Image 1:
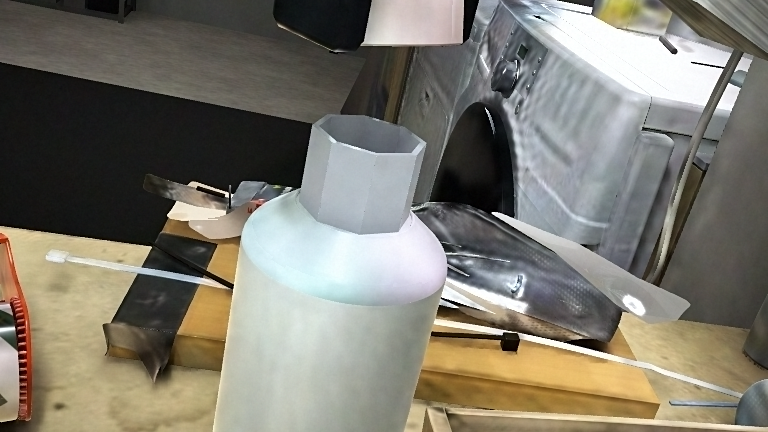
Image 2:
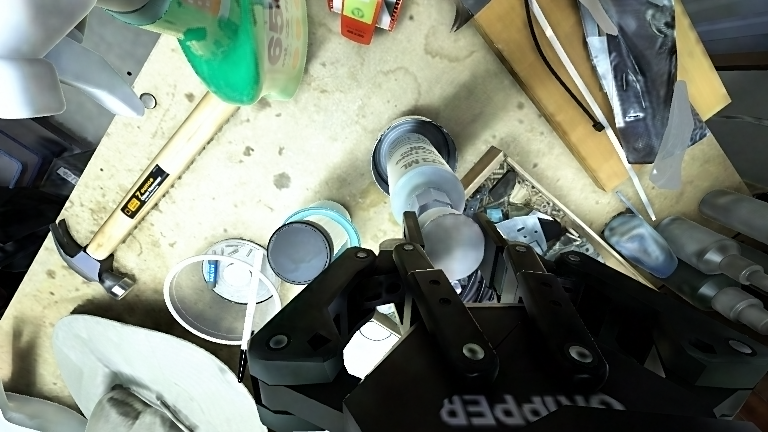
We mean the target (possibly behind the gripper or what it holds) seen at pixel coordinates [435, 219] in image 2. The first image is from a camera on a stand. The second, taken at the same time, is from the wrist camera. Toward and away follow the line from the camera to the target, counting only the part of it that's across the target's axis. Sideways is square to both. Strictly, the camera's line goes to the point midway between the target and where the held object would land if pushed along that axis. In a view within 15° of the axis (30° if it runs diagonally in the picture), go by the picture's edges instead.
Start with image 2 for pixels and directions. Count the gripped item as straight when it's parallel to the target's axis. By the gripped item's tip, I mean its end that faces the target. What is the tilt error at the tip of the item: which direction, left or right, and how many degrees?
Left, 6.1°
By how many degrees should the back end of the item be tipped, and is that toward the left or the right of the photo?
6.1°, toward the left.
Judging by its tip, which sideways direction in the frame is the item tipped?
Left
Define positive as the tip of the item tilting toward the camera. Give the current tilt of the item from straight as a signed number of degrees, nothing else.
-13.9
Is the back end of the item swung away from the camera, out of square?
No
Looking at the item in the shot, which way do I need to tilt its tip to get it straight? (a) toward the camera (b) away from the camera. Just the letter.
a
